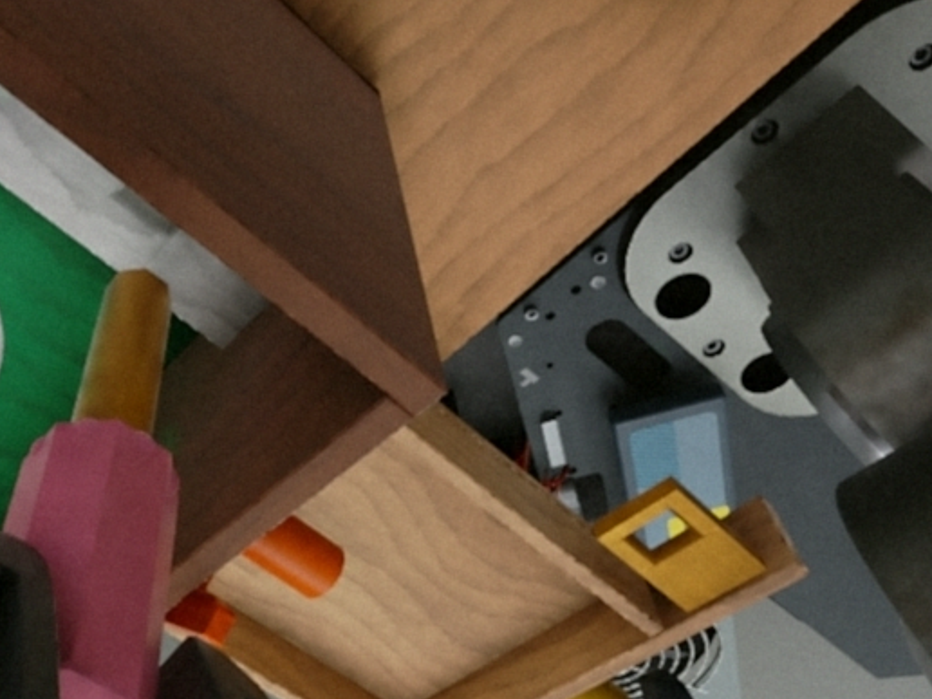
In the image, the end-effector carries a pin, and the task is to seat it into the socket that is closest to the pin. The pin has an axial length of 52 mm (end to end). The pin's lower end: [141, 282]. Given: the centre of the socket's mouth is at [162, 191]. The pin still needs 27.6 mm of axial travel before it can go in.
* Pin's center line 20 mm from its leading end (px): [117, 404]
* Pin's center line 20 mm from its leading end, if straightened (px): [120, 405]
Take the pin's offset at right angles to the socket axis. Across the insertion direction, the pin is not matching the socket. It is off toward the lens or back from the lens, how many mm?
Toward the lens, 4 mm.
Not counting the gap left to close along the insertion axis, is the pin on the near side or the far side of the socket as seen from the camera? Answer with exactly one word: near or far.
near
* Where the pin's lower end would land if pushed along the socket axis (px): [162, 162]
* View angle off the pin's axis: 30°
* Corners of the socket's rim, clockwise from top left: [156, 143], [211, 188], [167, 236], [113, 194]
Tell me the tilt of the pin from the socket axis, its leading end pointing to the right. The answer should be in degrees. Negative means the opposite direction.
1
